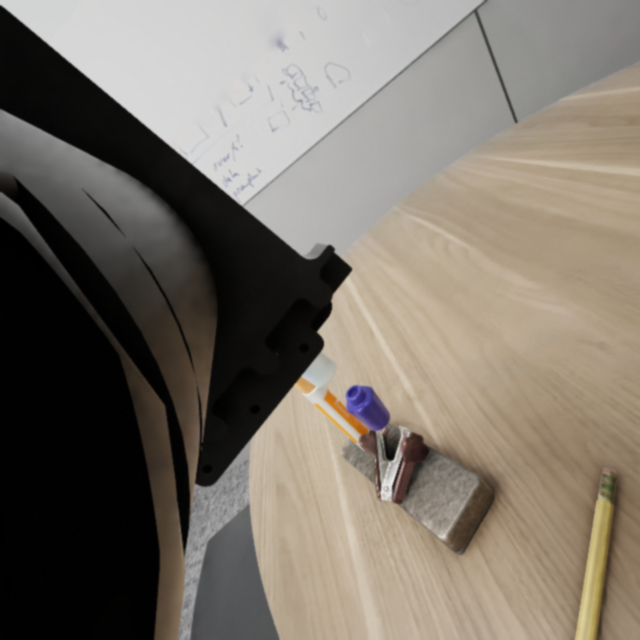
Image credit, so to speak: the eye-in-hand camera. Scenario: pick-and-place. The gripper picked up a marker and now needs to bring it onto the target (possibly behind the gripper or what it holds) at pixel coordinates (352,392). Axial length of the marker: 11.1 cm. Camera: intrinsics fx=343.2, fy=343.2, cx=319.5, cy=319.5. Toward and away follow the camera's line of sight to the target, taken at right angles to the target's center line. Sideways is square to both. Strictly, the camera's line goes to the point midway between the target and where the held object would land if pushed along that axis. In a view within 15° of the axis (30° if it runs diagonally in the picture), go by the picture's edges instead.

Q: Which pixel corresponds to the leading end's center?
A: (326, 374)
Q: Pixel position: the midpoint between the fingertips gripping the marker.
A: (238, 313)
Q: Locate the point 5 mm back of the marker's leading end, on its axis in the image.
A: (319, 369)
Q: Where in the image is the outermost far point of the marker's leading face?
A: (321, 368)
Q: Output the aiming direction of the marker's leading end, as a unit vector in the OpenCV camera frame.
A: [0.73, 0.56, 0.40]
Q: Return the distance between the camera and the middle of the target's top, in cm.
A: 20.1 cm
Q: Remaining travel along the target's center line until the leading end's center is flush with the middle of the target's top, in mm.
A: 16.9 mm
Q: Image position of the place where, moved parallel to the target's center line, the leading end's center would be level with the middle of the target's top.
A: (342, 391)
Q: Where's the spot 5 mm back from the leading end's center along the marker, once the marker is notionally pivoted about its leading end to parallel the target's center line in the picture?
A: (320, 368)
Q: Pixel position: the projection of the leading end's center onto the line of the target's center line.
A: (335, 374)
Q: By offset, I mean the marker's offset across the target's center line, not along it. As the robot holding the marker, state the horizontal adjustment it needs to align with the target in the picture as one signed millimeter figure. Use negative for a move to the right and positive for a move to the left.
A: -3.7 mm
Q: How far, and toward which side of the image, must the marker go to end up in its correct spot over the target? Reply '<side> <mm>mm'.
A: right 3.7mm
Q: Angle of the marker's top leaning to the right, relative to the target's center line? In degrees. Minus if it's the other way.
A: -10
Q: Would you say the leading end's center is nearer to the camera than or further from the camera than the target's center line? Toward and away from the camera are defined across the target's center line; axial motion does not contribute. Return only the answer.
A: further
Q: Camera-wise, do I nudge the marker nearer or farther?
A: nearer
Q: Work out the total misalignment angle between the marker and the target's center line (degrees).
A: 10°
